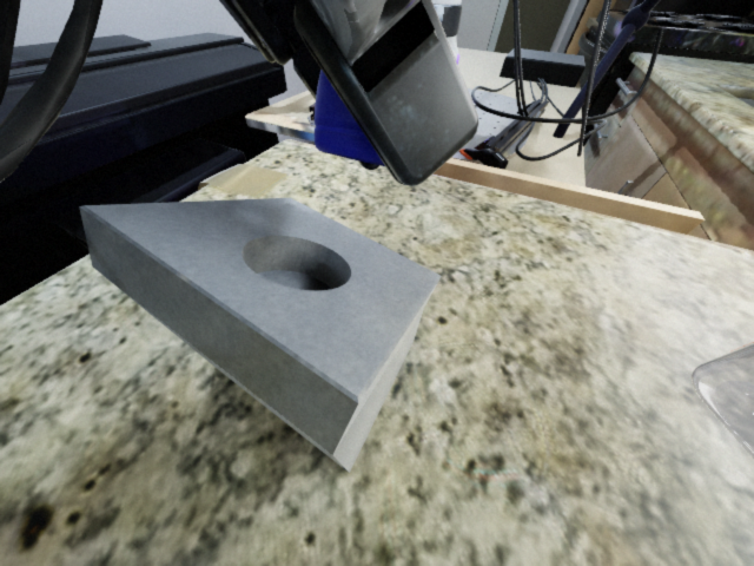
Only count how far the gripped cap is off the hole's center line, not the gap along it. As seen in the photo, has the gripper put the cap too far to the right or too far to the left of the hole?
It has put it too far to the right.

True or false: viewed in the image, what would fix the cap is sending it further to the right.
False

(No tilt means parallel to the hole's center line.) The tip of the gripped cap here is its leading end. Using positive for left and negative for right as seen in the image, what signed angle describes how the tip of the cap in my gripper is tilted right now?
-8°

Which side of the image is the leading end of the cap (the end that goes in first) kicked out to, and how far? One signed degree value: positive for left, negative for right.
-8°

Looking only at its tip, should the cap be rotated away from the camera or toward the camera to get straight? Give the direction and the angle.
Away from the camera, 6°

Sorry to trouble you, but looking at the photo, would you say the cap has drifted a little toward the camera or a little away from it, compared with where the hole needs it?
away

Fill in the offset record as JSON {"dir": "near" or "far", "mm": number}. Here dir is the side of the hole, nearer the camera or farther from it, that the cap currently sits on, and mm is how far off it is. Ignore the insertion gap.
{"dir": "far", "mm": 10.9}

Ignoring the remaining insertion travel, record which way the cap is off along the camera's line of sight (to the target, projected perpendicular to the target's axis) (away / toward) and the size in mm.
Away, 10.9 mm
